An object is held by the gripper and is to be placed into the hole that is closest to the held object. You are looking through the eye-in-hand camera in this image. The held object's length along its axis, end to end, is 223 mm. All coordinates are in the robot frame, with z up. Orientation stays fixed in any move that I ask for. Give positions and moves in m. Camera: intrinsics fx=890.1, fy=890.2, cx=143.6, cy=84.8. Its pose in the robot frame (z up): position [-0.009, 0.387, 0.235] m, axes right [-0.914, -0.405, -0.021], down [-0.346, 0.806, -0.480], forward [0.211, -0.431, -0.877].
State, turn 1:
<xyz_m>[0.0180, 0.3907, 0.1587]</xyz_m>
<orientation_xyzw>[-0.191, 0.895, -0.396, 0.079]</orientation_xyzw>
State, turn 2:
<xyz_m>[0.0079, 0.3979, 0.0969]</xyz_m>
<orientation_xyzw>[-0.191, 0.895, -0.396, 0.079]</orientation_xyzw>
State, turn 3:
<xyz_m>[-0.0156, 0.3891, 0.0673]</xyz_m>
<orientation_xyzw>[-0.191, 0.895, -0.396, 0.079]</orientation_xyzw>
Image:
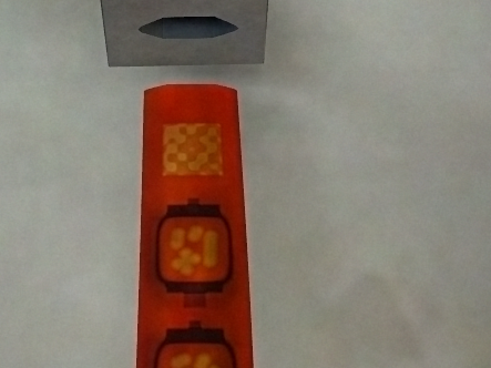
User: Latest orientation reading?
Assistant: [-0.191, 0.895, -0.396, 0.079]
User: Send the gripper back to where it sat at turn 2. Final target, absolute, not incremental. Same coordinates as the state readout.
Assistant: [0.0079, 0.3979, 0.0969]
